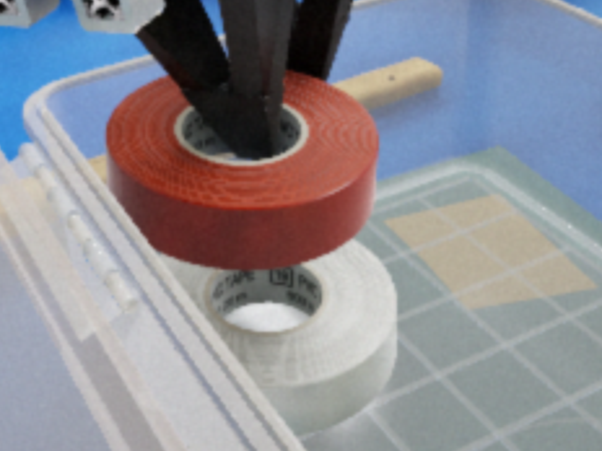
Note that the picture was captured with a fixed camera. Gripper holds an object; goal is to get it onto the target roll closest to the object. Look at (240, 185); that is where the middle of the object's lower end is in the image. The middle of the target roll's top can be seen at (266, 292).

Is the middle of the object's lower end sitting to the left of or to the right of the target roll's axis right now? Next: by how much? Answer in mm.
left, 6 mm
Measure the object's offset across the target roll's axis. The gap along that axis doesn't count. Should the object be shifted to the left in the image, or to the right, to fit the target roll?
It should be shifted to the right.
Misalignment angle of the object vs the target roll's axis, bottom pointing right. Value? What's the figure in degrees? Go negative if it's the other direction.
-3
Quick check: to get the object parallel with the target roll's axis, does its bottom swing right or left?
right
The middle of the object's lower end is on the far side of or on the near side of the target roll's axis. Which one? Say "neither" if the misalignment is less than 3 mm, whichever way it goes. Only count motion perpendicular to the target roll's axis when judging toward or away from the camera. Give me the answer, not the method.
neither
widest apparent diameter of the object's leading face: 267 px
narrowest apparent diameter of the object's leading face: 155 px
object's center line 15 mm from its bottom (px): (241, 137)
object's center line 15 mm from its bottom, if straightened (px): (238, 137)
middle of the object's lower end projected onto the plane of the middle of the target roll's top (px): (244, 291)
